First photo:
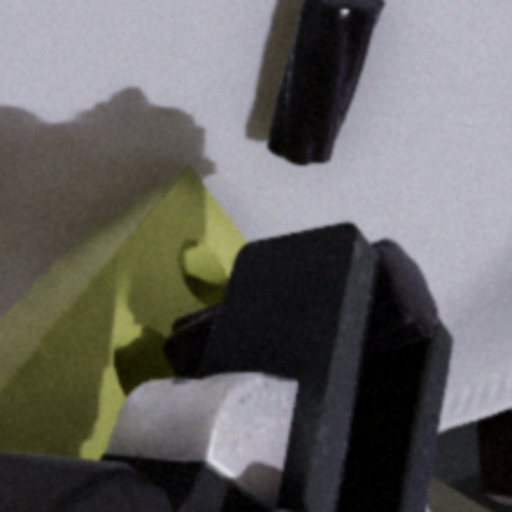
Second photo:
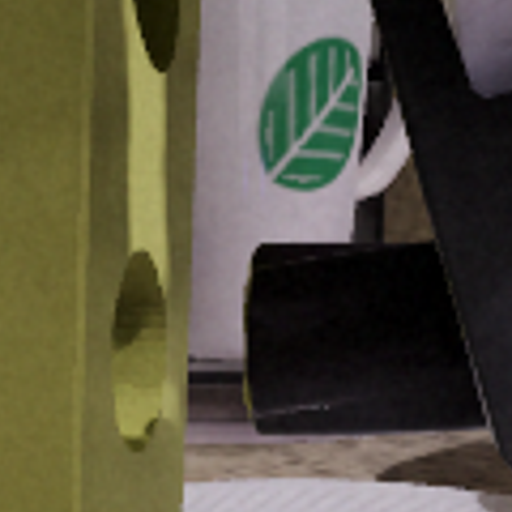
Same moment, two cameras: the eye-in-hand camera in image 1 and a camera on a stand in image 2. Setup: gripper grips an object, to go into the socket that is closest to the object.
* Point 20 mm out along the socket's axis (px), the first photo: (234, 329)
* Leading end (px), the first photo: (192, 360)
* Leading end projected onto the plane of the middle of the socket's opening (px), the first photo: (153, 378)
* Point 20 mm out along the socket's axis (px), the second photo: (365, 359)
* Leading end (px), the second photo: (245, 341)
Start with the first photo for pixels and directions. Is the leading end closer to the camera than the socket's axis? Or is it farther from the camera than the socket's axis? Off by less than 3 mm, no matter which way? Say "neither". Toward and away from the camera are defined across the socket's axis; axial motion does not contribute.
neither
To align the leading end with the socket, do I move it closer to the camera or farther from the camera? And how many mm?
Farther, 1 mm
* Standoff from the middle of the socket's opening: 10 mm
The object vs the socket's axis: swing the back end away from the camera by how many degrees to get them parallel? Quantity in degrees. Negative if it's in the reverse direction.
+0.7
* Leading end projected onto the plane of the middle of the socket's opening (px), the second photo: (138, 339)
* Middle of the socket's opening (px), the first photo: (151, 368)
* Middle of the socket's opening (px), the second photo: (142, 354)
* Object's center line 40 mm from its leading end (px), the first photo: (400, 283)
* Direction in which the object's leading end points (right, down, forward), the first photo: [-0.79, 0.40, 0.48]
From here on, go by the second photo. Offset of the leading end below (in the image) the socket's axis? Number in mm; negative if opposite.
-1
